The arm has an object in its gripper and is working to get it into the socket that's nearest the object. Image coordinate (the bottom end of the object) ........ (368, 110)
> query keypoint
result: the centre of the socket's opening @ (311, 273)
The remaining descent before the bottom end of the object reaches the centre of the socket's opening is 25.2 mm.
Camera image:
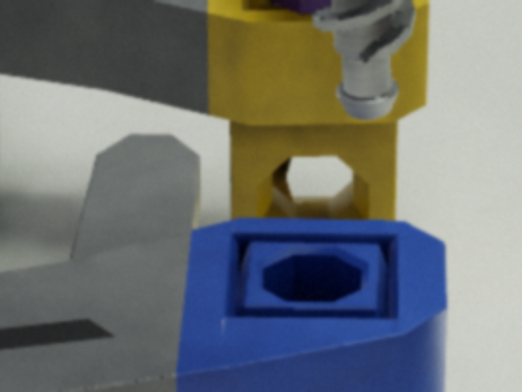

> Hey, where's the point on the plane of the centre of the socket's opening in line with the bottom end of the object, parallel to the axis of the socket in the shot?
(365, 302)
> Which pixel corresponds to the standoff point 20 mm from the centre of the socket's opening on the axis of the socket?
(312, 124)
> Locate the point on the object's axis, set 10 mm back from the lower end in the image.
(364, 32)
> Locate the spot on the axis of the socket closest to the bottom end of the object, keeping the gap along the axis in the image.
(313, 83)
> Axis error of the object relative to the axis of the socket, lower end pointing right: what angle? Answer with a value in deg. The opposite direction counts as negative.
3
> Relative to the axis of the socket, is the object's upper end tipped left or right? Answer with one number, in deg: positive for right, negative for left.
-3
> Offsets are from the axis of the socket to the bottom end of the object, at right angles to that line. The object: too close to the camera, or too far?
Too close
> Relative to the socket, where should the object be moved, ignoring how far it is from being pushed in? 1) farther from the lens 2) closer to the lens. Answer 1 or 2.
1
